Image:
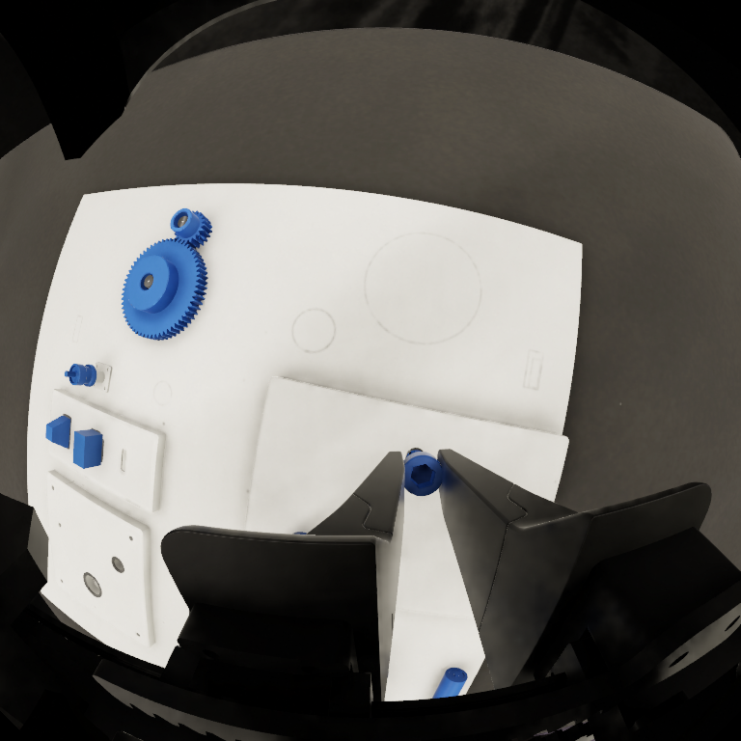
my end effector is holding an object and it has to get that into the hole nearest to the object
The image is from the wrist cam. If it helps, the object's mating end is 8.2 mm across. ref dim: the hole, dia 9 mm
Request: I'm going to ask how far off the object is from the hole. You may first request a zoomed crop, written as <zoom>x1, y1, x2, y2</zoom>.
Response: <zoom>360, 400, 460, 500</zoom>
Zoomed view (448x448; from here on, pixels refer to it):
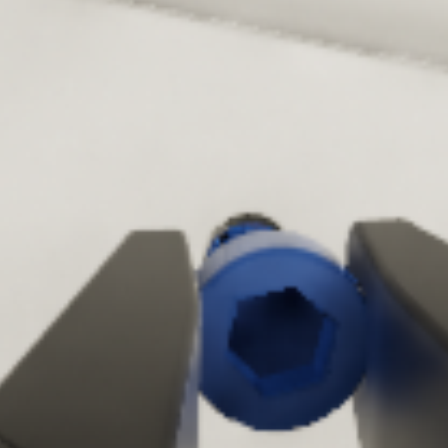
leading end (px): (248,270)
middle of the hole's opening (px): (248,257)
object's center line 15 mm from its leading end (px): (263,302)
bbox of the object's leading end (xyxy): [200, 222, 296, 317]
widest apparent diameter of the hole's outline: 88 px
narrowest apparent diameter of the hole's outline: 85 px
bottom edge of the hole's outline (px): (248,300)
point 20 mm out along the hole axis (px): (261,297)
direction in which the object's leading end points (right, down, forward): [0.06, 0.09, 0.99]
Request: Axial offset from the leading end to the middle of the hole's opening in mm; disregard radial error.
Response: Unclear from nearly end-on: about 19 to 37 mm. A look from the side would help.
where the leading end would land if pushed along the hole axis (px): (232,218)
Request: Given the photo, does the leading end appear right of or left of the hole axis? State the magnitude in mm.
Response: 2 mm left
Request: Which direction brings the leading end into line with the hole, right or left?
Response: right
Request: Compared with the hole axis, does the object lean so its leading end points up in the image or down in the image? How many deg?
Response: 1° down
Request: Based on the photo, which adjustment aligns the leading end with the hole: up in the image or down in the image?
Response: down
